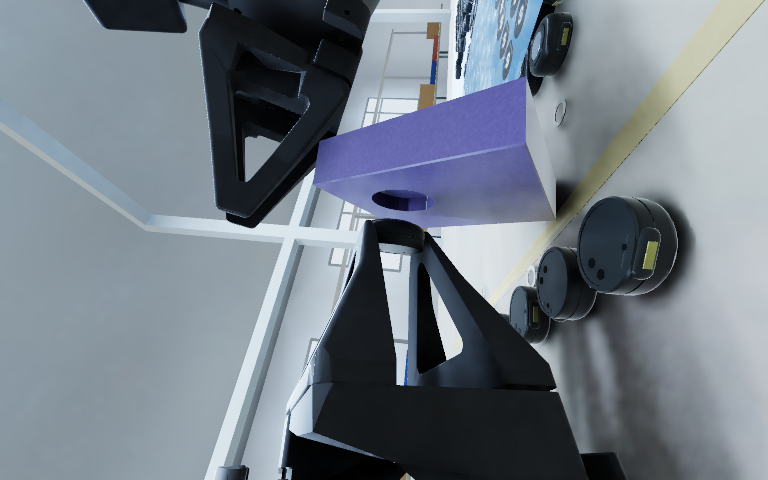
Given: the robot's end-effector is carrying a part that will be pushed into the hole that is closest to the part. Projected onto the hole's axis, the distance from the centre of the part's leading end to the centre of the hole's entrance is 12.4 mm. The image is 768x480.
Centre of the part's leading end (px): (394, 223)
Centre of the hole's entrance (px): (402, 201)
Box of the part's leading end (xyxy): [368, 215, 421, 230]
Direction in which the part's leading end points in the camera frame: [0.12, -0.98, 0.18]
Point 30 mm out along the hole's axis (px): (397, 261)
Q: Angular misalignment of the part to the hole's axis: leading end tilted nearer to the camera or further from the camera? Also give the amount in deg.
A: 1° nearer
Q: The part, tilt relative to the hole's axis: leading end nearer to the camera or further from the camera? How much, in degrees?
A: 1° nearer
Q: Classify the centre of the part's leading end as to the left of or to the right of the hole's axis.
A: Left
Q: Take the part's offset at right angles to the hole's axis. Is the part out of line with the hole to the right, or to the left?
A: left
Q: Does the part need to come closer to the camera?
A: No.
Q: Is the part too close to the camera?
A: Yes.
